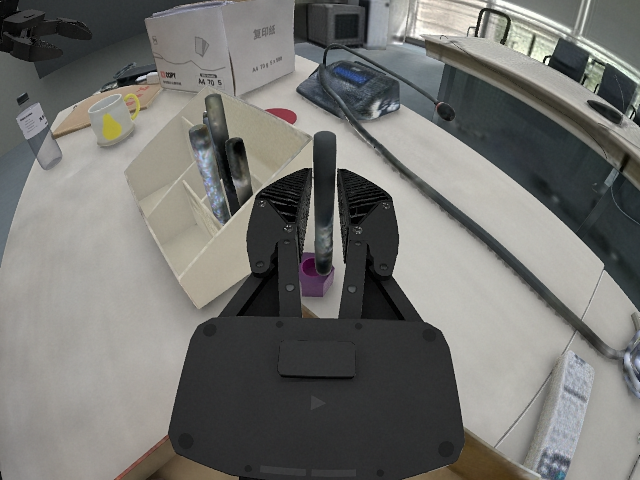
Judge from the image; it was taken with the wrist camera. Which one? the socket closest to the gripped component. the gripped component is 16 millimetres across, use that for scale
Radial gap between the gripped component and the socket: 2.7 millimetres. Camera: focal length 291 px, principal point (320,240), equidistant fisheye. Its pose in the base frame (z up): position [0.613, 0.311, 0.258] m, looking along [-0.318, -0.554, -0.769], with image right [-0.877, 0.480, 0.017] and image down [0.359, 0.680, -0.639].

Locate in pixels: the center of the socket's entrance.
(313,267)
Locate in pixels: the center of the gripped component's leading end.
(323,270)
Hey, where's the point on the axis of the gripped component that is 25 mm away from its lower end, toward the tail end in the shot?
(323,254)
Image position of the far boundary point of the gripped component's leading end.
(323,263)
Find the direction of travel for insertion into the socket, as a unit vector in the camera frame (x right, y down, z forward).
[-0.02, 0.64, 0.77]
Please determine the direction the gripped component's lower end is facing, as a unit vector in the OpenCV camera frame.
[0.00, 0.64, 0.77]
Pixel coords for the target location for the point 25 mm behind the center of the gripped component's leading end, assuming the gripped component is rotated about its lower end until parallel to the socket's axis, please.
(324,254)
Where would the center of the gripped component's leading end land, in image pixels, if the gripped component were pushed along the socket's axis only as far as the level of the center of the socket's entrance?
(323,270)
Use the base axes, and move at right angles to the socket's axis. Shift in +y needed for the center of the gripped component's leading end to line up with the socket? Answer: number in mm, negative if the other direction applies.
-8
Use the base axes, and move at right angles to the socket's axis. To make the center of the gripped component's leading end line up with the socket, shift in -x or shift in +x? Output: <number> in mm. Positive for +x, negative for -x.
7
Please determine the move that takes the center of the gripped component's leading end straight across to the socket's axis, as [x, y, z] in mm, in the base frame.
[6.7, -8.4, 0.0]
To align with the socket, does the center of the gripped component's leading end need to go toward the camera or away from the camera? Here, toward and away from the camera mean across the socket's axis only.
Away
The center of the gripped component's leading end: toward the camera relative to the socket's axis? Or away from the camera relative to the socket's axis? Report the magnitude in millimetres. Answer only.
Toward, 4 mm
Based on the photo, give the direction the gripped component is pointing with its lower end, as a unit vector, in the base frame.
[-0.02, 0.01, -1.00]
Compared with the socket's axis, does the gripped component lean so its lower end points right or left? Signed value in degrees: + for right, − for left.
1
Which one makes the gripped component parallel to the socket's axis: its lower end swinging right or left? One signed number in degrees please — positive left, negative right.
1
